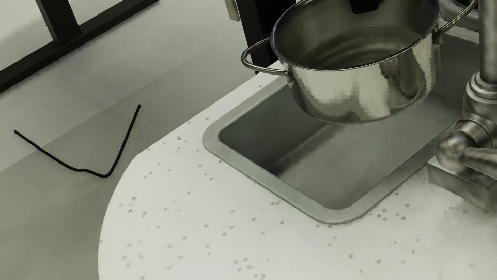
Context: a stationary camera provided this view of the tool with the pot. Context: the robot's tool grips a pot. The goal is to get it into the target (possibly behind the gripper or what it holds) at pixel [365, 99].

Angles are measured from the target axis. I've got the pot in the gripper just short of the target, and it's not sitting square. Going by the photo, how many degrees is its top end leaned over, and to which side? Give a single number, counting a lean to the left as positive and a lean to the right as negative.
2°
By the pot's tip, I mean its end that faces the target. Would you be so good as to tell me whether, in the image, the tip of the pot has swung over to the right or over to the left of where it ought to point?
It has swung 2° over to the right.
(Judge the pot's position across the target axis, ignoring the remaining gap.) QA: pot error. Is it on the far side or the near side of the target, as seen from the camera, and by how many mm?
Near side, 21.7 mm
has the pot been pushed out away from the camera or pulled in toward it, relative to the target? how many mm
pulled in toward the camera, 21.7 mm
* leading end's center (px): (365, 84)
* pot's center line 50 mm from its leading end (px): (355, 33)
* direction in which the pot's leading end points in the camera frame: [0.31, 0.76, 0.57]
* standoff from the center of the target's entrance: 31.7 mm
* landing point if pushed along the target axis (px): (370, 114)
